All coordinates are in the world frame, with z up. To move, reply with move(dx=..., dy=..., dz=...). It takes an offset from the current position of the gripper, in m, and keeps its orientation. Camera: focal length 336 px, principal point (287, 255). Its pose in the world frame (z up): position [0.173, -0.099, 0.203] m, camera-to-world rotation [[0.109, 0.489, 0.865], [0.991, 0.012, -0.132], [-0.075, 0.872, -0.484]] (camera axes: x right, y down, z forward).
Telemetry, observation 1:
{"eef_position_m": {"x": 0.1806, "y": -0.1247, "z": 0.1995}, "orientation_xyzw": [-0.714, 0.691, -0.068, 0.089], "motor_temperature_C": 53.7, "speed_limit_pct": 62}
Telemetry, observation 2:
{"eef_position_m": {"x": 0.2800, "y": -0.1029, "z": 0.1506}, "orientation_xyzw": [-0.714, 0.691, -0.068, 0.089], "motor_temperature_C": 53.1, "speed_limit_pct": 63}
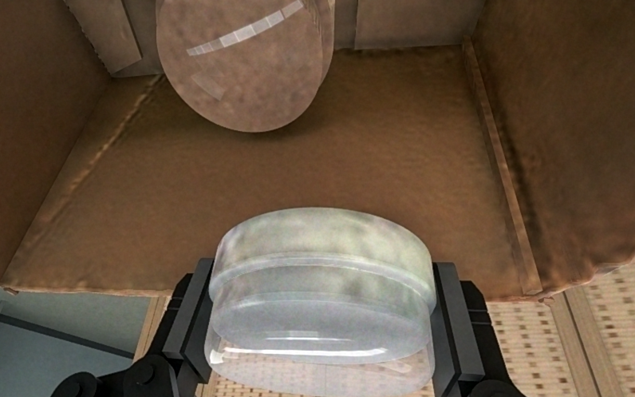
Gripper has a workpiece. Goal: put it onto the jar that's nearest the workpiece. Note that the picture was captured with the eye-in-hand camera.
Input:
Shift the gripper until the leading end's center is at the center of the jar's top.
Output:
move(dx=-0.0315, dy=-0.0308, dz=-0.0690)
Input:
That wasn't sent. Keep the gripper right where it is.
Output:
move(dx=0.0000, dy=0.0000, dz=0.0000)
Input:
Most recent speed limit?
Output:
63%
